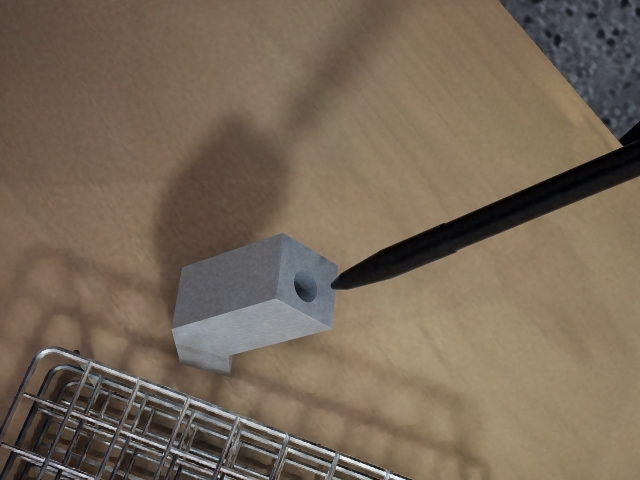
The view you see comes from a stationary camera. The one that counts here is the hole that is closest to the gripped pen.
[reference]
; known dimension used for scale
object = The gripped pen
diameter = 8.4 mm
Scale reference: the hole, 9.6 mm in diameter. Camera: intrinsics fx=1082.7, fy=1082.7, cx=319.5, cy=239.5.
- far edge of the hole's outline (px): (316, 282)
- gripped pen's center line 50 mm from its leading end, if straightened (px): (482, 242)

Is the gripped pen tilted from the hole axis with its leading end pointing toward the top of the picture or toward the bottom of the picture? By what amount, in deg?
down, 5°
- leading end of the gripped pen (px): (332, 286)
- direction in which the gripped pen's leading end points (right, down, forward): [-0.72, 0.33, 0.61]

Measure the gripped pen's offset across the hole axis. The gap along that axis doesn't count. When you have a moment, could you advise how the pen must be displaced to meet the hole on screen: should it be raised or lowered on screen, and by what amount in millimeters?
Raised, 2.3 mm

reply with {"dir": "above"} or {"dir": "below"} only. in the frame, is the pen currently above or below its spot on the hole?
{"dir": "below"}
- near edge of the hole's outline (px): (295, 288)
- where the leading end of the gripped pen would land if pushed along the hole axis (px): (306, 293)
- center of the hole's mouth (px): (305, 285)
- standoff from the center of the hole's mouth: 9.7 mm
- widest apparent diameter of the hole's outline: 34 px
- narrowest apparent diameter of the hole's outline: 22 px
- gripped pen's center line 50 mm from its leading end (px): (478, 226)
